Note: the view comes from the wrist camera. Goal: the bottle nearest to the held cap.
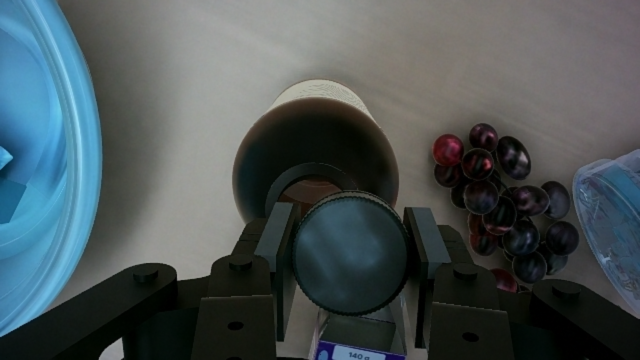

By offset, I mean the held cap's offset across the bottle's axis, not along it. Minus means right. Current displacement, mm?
-10.8 mm
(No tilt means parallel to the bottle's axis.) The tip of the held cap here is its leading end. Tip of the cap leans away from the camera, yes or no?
Yes
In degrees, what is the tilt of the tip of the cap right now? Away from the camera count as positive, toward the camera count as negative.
+12°
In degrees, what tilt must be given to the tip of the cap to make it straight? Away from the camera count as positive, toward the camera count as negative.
-12°
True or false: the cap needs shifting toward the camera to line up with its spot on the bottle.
True
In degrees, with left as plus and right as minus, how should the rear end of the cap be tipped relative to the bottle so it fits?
-2°
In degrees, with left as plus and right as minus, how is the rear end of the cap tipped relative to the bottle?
+2°
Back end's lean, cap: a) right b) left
b
